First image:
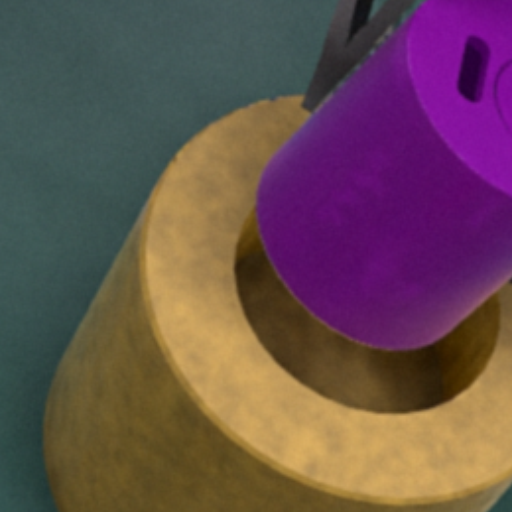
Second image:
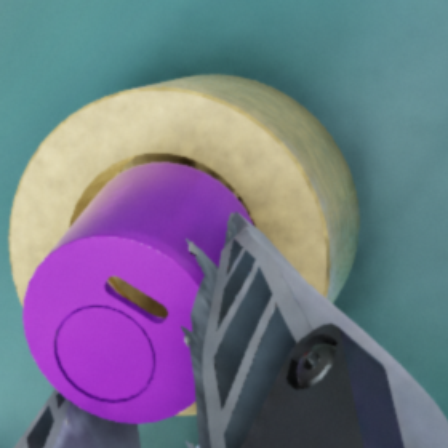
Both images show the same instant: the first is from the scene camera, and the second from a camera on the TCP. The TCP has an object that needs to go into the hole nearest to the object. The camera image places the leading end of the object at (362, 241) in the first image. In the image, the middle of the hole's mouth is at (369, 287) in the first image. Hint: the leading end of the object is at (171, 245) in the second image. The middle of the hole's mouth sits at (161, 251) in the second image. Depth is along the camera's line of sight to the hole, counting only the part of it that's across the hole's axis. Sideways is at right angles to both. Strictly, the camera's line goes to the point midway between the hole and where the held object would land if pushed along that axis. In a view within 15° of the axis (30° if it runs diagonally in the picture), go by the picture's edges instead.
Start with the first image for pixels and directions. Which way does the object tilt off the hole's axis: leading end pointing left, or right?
left
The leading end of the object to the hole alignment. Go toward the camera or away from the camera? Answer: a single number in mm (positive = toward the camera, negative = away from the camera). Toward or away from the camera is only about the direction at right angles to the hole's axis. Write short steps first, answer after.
The first image: leading end at (362, 241), hole at (369, 287)
The second image: leading end at (171, 245), hole at (161, 251)
Let g be the gap along the axis, d the offset away from the first image's camera, and s the offset to the right in the first image
s ≈ -3.5 mm
In the first image it looks 3.6 mm out along the axis: 0.6 g + 0.8 d + 0.01 s = 3.6
In the second image it looks 0.1 mm across the axis (down is positive): 0.99 d + 0.12 s = 0.1
Solving: g = 5.4 mm, d = 0.5 mm
=> 0.5
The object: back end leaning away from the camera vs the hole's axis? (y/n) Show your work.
If it were straight, the object would be seen about 37° from end-on
It's seen about 47° from end-on
Its back end leans 47 - 37 = 10° away from the camera, so its leading end points toward the camera
=> yes
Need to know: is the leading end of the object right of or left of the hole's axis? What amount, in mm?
left, 3.5 mm
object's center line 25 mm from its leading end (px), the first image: (490, 121)
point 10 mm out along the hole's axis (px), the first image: (401, 242)
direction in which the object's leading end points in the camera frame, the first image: [-0.58, 0.54, 0.61]
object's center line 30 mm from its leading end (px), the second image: (117, 331)
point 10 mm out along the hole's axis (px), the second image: (145, 262)
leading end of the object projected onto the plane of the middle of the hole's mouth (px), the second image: (179, 239)
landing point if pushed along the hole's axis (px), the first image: (345, 266)
